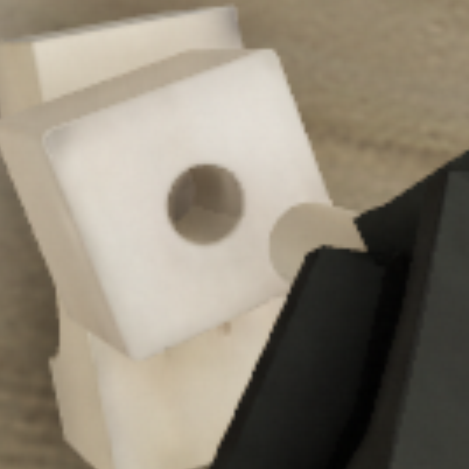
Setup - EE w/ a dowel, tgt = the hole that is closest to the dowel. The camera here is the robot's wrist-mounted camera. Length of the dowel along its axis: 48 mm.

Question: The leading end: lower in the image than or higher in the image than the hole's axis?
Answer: lower
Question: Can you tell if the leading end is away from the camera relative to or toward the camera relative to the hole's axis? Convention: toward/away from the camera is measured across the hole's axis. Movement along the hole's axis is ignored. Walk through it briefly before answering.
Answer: Leading end at (307, 244), hole at (207, 204)
Gap along the axis ≈ 19.8 mm
Pushed straight in, it lands at (240, 225)
Its miss has a component of 37.4 px away from the camera
Scale that way ≈ 7.9 px/mm
Offset = 37.4 / 7.9 = 4.7 mm
Final answer: away
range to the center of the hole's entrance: 16.7 cm
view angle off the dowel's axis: 23°
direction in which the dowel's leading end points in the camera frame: [-0.42, -0.05, 0.91]
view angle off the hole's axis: 21°
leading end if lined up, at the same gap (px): (271, 222)
